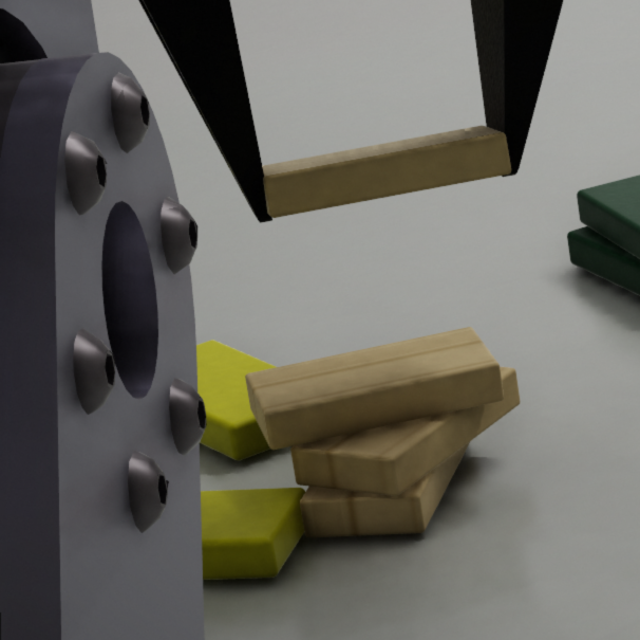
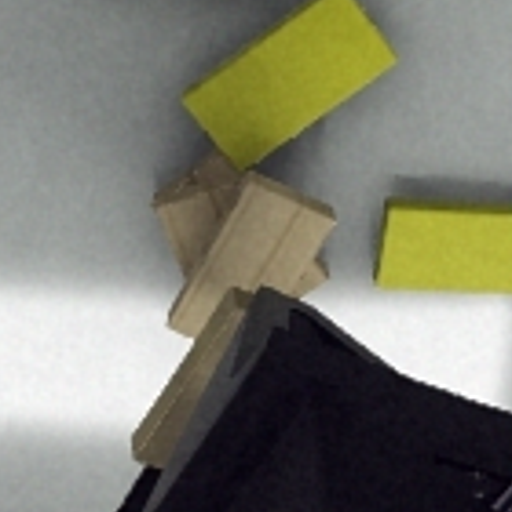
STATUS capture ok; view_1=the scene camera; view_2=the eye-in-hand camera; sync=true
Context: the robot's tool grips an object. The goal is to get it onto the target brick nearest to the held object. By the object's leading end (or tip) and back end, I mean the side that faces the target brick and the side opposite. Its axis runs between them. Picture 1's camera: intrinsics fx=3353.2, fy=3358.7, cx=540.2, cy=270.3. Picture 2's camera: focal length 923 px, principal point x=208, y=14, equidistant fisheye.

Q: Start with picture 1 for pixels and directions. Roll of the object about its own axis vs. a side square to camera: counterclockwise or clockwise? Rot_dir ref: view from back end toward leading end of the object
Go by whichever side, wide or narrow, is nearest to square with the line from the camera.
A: counterclockwise
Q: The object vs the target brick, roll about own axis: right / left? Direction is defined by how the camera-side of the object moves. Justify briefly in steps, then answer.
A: Across its leading end, its midline runs from x=264, y=213 to x=502, y=169
Matched to the target brick, that would run from x=265, y=213 to x=501, y=169
So it's rolled about 2° left
So: left
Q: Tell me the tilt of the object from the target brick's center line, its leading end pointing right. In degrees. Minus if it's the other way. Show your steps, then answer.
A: Leading end at x=384, y=191
10 mm back along its center line: x=373, y=131
If it were straight, that would be at x=375, y=133
The difference has a component of 1.2 px left
At about 6.14 px/mm, that's 1.2 / 6.14 = 0.2 mm
Its back end leans asin(0.2 / 10) = 1° that way, so its leading end points right
So: 1
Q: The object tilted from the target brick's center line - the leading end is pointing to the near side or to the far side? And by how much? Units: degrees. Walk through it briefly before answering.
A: If it were straight, the object would be seen about 73° from end-on
It's seen about 84° from end-on
Its back end leans 84 - 73 = 11° to the far side, so its leading end points to the near side
So: 11 degrees to the near side
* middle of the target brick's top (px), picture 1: x=370, y=367
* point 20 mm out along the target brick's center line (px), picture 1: x=353, y=255
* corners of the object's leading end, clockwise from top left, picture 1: x=258, y=208, x=491, y=164, x=512, y=173, x=271, y=219
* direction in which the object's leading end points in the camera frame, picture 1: [0.16, 0.98, 0.13]
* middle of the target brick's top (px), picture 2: x=248, y=277
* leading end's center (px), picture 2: x=226, y=380
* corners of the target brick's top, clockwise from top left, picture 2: x=248, y=179, x=338, y=220, x=248, y=364, x=163, y=329
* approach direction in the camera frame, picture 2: [0.04, -0.22, 0.97]
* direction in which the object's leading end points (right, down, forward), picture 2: [-0.14, -0.32, 0.94]
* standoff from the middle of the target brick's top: 30.2 mm
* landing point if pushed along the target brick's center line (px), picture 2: x=229, y=298
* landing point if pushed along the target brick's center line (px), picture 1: x=410, y=362
